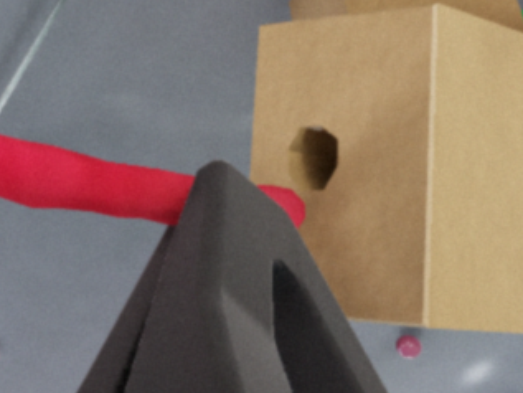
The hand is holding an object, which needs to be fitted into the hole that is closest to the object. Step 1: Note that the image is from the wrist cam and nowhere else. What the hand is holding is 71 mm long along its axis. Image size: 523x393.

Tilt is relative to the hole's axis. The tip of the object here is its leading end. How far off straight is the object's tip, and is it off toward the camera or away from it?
10°, away from the camera
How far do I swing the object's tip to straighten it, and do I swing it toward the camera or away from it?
10°, toward the camera
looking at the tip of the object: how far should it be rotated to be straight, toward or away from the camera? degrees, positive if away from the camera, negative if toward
-10°
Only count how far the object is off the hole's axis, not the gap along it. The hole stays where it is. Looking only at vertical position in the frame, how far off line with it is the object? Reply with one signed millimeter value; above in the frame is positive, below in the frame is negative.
-7.6 mm
